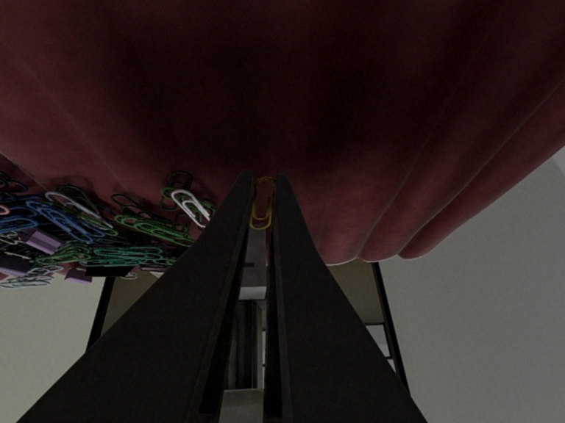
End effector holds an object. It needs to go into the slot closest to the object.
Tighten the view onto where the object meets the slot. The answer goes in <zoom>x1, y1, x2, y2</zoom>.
<zoom>190, 160, 310, 280</zoom>
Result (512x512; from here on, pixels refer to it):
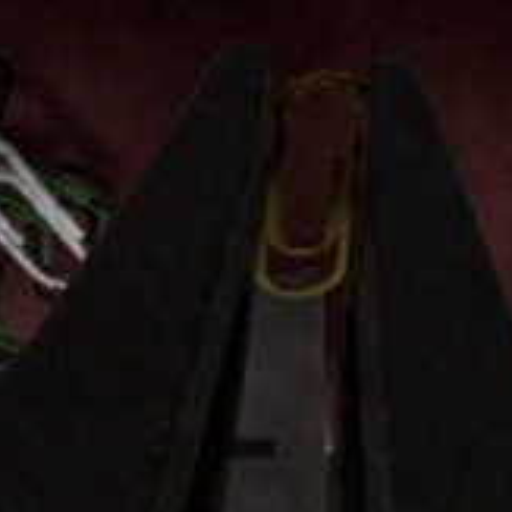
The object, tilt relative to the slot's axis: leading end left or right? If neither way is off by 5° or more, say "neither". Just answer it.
neither
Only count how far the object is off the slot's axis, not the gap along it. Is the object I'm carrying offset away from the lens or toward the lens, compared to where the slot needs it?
It's offset away from the lens.
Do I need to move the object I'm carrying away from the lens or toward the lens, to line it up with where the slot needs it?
I need to move it toward the lens.
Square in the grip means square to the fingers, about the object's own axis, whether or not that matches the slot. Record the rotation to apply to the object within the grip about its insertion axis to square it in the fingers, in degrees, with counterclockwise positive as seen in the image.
-10°
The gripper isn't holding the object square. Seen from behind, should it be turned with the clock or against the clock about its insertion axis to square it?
It should be turned with the clock.
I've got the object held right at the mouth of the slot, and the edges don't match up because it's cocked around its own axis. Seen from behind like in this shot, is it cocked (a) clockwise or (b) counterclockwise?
b
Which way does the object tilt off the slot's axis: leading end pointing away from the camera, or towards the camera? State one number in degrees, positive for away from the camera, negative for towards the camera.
-4
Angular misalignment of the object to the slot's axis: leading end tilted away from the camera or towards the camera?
Towards
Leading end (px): [298, 294]
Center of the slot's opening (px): [235, 448]
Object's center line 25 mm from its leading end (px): [315, 114]
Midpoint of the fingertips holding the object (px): [317, 105]
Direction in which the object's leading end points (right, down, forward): [-0.12, 0.57, 0.81]
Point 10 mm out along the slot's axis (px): [233, 414]
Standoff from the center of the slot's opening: 29 mm
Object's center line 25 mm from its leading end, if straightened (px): [309, 134]
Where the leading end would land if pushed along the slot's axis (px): [290, 414]
